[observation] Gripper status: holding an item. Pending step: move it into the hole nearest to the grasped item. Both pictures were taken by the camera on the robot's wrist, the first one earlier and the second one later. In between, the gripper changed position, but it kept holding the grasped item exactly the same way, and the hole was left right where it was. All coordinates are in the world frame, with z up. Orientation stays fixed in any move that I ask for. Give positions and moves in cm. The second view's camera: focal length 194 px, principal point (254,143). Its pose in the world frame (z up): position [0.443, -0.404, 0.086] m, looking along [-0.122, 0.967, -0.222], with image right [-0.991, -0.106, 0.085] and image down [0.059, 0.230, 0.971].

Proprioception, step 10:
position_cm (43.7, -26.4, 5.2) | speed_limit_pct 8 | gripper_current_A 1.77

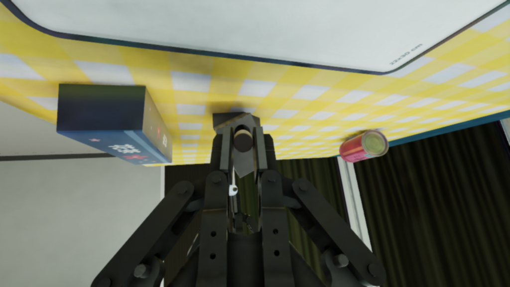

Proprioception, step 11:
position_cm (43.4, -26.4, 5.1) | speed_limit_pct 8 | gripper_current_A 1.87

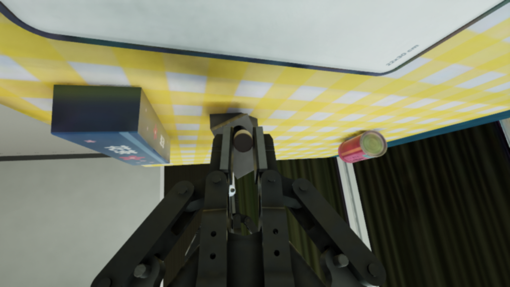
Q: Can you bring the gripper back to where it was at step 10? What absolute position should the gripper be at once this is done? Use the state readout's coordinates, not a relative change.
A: (43.7, -26.4, 5.2)
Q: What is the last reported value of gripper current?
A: 1.87 A
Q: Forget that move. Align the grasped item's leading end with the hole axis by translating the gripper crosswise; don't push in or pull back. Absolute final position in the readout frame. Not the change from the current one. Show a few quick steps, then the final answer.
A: Now at (43.4, -26.4, 5.1)
Move by (0.0, -0.1, -0.2)
x: 43.4 + 0.0 = 43.4
y: -26.4 - 0.1 = -26.5
z: 5.1 - 0.2 = 4.9
So: (43.4, -26.5, 4.9)
